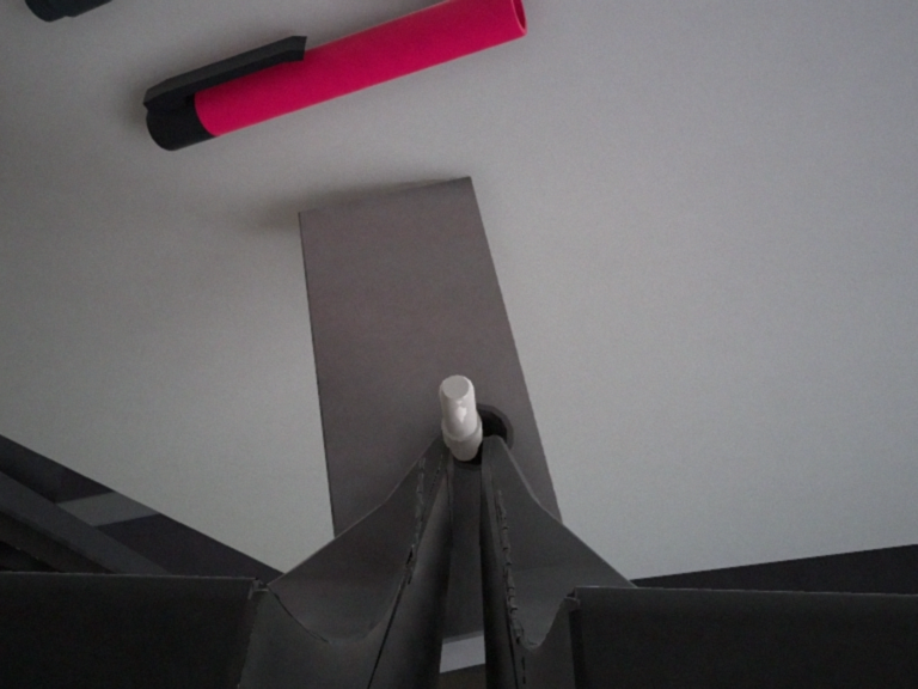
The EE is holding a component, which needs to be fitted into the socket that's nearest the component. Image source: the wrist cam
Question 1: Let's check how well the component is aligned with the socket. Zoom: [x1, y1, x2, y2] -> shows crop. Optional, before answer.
[330, 300, 630, 600]
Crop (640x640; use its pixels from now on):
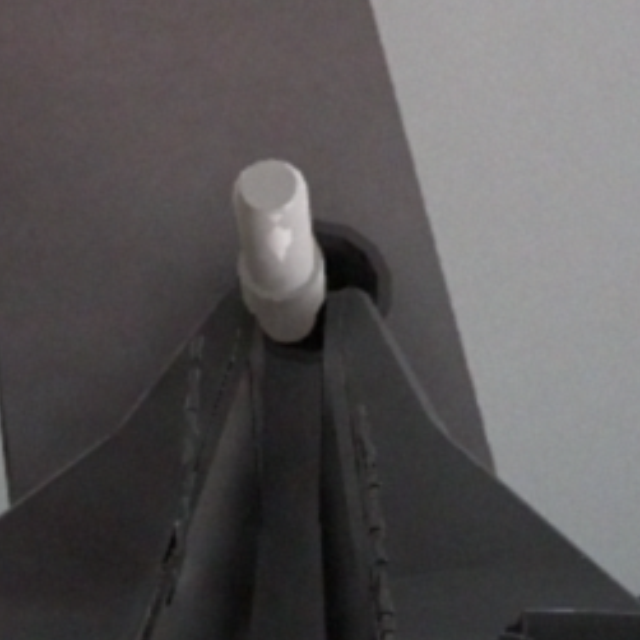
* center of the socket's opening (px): (313, 290)
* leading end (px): (288, 317)
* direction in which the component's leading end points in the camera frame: [0.07, 0.52, 0.85]
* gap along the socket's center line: 13.0 mm
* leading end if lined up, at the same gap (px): (300, 219)
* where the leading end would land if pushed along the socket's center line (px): (302, 383)
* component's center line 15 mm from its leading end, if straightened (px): (268, 227)

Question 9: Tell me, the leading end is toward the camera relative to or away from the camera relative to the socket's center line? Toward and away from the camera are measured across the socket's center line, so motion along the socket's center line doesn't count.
toward

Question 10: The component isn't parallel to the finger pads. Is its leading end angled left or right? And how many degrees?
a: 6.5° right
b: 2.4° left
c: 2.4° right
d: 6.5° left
c

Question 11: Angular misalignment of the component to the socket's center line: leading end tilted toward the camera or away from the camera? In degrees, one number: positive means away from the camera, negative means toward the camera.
1.6

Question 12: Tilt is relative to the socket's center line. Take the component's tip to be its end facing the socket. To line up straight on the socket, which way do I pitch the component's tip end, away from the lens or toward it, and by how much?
Toward the lens, 1.6°
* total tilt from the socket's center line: 2.2°
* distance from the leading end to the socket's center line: 8.8 mm
